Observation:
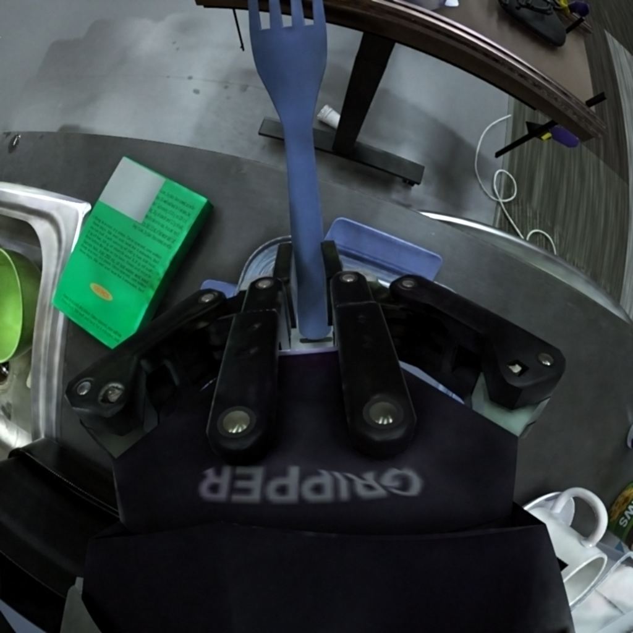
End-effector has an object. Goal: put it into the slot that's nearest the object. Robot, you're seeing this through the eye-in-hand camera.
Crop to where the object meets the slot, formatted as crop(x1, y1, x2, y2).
crop(250, 240, 390, 380)
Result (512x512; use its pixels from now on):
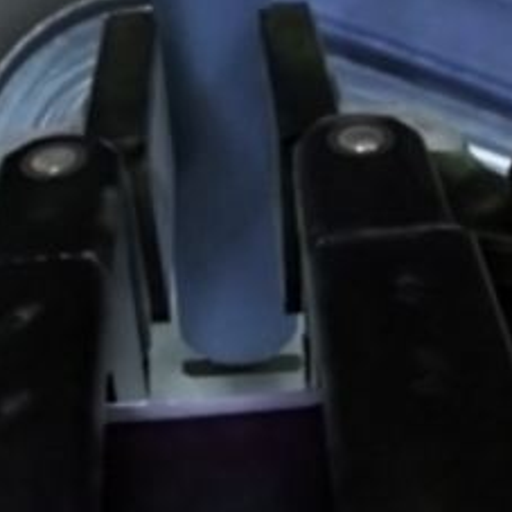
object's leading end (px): (242, 359)
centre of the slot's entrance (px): (242, 365)
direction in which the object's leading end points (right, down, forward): [0.07, 0.78, 0.62]
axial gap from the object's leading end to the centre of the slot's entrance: 0.26 cm
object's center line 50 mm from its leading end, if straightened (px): (235, 61)
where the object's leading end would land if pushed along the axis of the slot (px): (242, 372)
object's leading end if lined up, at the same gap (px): (242, 352)
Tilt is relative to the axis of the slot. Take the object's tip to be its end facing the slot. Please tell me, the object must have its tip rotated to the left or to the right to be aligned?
To the left.
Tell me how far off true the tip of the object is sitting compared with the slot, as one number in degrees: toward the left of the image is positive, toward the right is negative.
-3.2°
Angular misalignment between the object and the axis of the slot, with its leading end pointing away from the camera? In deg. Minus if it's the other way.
-0.9
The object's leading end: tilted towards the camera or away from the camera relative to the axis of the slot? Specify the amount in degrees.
towards, 0.9°
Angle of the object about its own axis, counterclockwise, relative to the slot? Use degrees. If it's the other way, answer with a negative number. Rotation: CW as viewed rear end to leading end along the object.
-1.3
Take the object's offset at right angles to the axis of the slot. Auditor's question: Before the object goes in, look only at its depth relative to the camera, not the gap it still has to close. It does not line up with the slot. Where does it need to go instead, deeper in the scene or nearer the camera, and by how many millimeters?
Deeper in the scene, 1.6 mm
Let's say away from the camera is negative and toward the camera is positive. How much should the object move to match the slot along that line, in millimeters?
-1.6 mm
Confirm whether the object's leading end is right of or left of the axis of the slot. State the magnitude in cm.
0.00 cm
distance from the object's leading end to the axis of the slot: 0.16 cm
